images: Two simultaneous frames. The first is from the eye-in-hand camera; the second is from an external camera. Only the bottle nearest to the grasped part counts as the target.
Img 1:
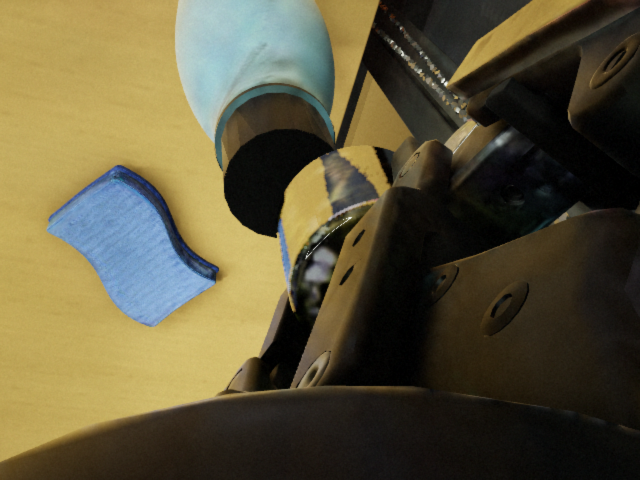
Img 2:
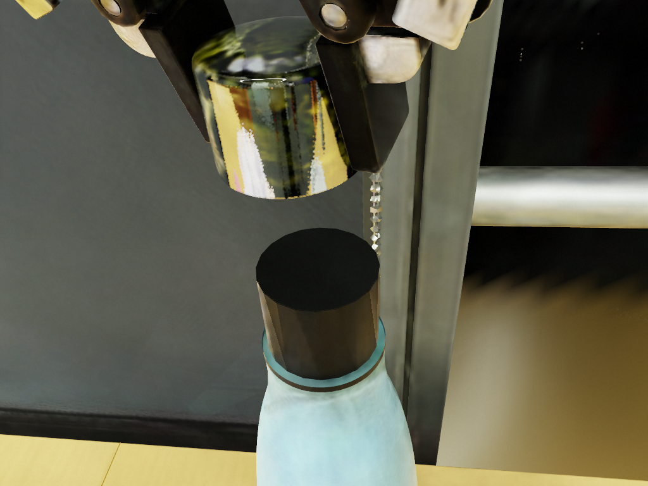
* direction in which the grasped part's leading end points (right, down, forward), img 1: [-0.15, -0.50, 0.85]
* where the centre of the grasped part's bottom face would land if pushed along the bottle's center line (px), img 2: [300, 234]
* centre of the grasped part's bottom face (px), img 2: [291, 157]
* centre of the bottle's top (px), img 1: [285, 186]
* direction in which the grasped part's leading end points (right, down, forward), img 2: [0.07, 0.76, 0.64]
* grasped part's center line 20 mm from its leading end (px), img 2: [282, 83]
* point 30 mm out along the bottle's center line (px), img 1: [298, 242]
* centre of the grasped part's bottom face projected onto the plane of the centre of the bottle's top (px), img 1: [337, 174]
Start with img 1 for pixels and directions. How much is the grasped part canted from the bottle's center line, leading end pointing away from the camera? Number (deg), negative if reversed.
1
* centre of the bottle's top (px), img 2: [317, 265]
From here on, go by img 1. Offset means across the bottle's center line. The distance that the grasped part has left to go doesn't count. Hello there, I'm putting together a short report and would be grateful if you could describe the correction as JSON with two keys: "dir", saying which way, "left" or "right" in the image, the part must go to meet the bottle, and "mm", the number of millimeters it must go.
{"dir": "left", "mm": 14.7}
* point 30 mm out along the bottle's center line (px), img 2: [308, 170]
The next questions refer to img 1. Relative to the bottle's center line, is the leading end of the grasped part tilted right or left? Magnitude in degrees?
0°
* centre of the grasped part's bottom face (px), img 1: [355, 219]
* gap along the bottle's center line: 25.8 mm
